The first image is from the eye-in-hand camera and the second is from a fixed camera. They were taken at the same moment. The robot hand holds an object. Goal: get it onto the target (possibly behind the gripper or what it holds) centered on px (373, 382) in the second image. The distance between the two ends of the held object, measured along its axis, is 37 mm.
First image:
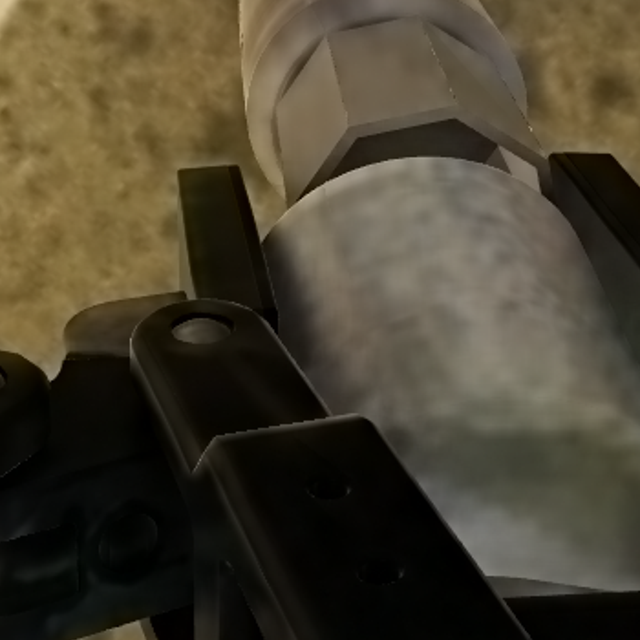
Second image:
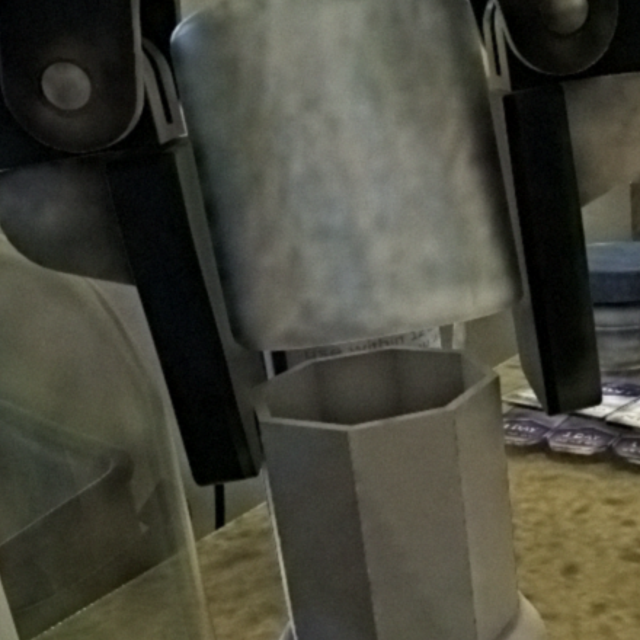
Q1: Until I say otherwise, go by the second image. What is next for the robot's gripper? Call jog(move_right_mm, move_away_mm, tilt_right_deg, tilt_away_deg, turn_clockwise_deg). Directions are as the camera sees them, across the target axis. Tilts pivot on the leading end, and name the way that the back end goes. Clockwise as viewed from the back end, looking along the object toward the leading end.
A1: jog(-2.3, -3.1, 3, -11, 0)
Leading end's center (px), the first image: (412, 288)
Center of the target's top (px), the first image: (427, 235)
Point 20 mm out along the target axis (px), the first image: (456, 326)
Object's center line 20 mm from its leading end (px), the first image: (451, 423)
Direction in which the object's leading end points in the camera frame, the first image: [-0.06, -0.44, 0.90]
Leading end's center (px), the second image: (386, 325)
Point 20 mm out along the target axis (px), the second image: (351, 216)
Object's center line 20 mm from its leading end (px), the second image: (355, 159)
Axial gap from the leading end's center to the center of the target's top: 6.0 mm
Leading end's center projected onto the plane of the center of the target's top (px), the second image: (391, 372)
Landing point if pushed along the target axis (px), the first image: (405, 263)

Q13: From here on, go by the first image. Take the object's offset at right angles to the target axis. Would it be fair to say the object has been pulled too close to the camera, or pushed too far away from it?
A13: pushed

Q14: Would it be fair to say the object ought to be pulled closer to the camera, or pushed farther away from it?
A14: pulled
